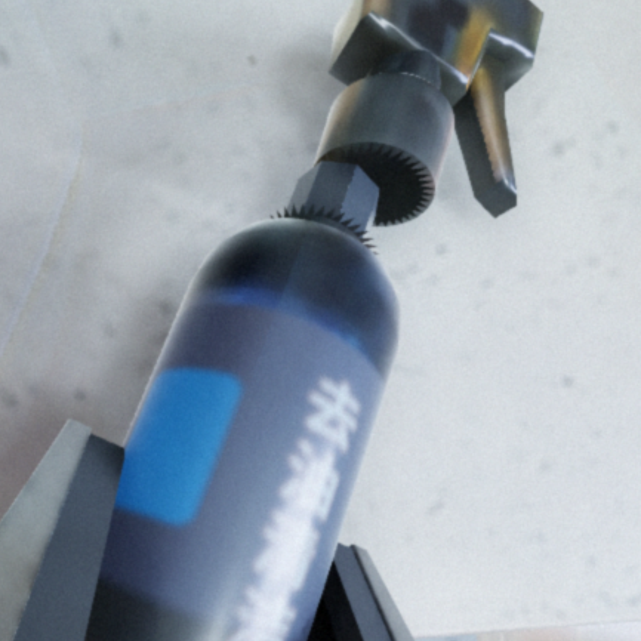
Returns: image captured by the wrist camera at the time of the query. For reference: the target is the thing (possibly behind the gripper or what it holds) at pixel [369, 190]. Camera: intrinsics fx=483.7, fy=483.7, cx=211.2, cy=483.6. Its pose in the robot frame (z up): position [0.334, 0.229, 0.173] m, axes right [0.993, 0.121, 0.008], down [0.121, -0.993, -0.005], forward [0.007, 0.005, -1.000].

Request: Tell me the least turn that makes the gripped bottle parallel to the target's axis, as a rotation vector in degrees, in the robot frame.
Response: [9, -2, 4]
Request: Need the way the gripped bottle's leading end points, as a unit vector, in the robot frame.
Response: [0.23, 0.96, -0.17]
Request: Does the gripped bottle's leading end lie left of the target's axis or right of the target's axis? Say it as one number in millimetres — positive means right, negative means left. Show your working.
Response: Leading end at (337, 197), target at (369, 190)
Gap along the axis ≈ 3.2 mm
Pushed straight in, it lands at (341, 184)
Its miss has a component of 28.9 px left
Scale that way ≈ 4.15 px/mm
Offset = 28.9 / 4.15 = 7.0 mm
Answer: -7.0
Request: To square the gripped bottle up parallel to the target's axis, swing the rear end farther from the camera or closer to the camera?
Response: farther
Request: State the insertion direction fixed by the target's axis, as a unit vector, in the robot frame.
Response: [0.17, 0.98, 0.00]
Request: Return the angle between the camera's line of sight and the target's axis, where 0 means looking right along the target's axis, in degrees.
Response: 56°
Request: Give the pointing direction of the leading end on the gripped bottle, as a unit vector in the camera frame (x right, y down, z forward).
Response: [0.35, -0.92, 0.17]
